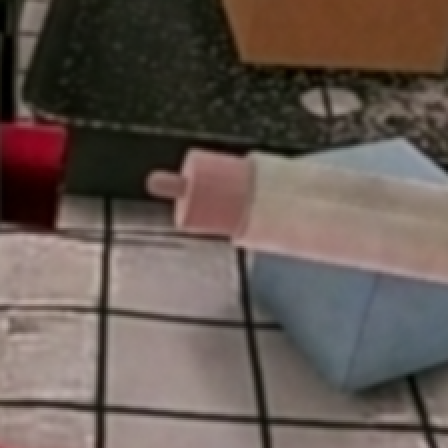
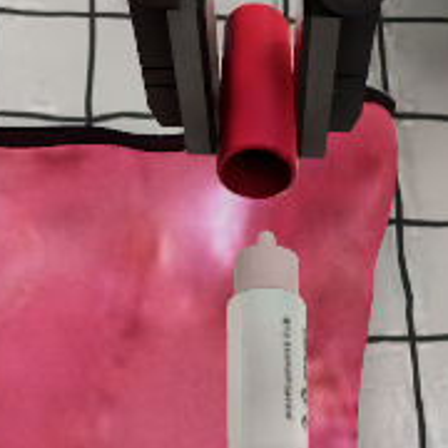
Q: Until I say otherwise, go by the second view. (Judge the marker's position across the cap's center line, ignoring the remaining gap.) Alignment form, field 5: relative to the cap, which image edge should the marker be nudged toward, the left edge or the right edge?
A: Left edge
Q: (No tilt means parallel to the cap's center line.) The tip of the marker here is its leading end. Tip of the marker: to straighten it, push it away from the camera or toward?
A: Away
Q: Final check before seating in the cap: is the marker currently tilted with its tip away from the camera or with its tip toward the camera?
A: It is tilted with its tip 6° toward the camera.
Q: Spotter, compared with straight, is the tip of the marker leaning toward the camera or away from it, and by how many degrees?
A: Toward the camera, 6°
